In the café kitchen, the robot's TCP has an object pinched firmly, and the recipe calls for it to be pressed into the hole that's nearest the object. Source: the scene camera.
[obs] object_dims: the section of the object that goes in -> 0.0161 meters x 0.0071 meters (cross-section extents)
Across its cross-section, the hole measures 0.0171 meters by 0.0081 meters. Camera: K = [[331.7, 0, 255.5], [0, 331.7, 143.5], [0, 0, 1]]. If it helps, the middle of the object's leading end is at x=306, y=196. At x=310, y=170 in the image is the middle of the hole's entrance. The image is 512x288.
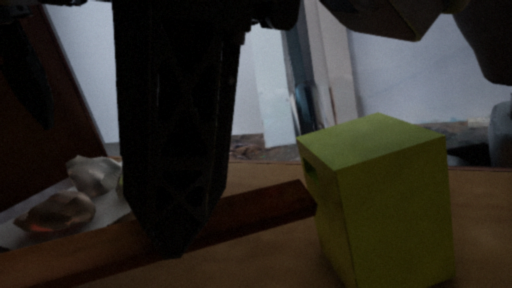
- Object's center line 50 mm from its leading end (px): x=185, y=229
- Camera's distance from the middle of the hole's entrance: 14.1 cm
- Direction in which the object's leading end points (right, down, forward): [0.93, -0.19, 0.33]
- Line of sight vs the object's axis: 65°
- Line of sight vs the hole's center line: 77°
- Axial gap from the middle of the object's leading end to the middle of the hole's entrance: 5.0 mm
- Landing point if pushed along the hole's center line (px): x=318, y=193
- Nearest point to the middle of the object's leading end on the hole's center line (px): x=299, y=174
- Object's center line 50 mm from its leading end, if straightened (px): x=188, y=235

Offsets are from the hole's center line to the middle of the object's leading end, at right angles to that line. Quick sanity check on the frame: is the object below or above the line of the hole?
Below

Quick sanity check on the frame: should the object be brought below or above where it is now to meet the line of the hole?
Above

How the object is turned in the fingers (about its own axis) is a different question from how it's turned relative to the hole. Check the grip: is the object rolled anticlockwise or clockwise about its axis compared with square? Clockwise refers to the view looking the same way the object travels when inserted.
Clockwise

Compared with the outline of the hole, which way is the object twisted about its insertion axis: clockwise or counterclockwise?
It's twisted clockwise.

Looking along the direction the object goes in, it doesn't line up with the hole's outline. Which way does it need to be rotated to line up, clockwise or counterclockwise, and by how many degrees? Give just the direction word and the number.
counterclockwise 22

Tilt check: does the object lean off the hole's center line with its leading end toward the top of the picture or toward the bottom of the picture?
Down

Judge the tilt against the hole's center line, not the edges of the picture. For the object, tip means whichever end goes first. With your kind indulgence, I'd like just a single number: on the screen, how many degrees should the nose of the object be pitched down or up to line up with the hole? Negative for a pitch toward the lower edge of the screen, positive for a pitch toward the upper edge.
+3°

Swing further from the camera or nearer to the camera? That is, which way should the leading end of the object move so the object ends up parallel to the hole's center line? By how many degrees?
Nearer, 14°
